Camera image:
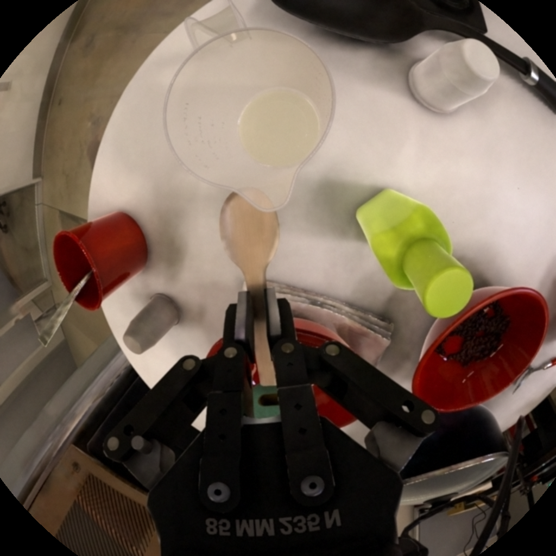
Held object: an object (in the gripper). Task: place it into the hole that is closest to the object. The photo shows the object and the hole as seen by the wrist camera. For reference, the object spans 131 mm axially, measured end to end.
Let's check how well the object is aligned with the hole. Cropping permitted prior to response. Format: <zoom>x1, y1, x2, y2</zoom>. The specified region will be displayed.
<zoom>210, 320, 320, 430</zoom>
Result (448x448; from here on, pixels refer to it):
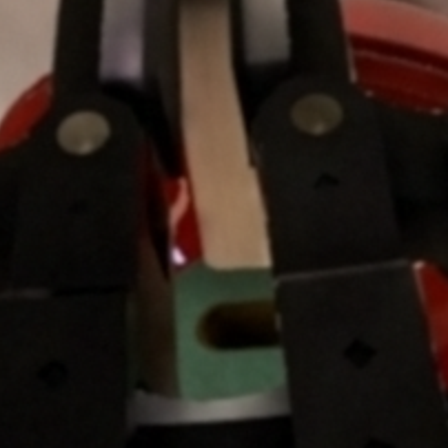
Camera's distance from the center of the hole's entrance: 19.3 cm
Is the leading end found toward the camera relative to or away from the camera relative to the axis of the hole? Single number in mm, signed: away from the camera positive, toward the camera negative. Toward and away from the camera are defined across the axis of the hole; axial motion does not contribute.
-2
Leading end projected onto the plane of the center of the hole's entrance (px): (263, 329)
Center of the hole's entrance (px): (249, 324)
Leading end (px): (242, 262)
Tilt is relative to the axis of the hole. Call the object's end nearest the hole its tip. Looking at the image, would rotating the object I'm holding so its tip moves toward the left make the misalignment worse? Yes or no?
Yes
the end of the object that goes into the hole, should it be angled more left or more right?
right
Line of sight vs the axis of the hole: 36°
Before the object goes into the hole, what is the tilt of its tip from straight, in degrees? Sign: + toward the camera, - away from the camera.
+8°
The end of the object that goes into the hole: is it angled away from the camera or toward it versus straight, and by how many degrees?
Toward the camera, 8°
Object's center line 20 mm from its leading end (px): (229, 174)
